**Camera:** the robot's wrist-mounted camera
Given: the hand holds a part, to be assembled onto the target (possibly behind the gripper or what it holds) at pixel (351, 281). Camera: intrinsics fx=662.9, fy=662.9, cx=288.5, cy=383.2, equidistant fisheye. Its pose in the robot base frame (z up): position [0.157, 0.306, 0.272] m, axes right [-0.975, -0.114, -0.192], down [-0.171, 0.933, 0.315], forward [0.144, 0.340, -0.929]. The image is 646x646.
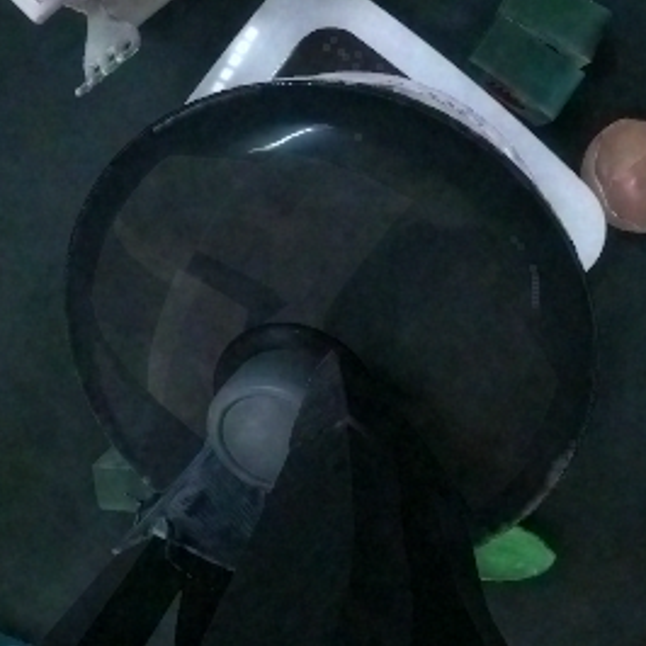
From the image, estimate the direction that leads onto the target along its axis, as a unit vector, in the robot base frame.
[0.00, 0.00, -1.00]

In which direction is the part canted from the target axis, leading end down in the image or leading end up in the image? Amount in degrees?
up, 13.9°

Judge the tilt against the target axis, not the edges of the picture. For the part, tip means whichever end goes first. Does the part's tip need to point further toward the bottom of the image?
Yes

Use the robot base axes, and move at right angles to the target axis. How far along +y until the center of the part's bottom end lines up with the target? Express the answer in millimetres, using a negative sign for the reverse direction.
-9

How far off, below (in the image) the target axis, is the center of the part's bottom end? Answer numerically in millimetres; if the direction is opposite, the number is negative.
9

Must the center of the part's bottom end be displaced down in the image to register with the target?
no

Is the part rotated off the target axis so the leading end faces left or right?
right

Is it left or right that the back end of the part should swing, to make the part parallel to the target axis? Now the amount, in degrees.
right, 6.0°

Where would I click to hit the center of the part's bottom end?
(314, 359)

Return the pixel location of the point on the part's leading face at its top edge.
(295, 76)

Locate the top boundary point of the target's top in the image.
(354, 70)

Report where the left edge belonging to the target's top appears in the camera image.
(154, 275)

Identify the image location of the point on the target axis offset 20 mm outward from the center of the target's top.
(343, 294)

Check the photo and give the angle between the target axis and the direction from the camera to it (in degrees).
11.3°

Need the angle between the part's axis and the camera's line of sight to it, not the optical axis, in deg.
33.9°

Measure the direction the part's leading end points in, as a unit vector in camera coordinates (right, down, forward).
[0.29, -0.52, 0.80]

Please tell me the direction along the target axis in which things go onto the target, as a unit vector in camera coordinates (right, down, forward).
[0.19, -0.32, 0.93]

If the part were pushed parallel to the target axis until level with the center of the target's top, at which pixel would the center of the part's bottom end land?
(341, 311)

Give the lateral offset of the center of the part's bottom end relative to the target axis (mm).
9 mm
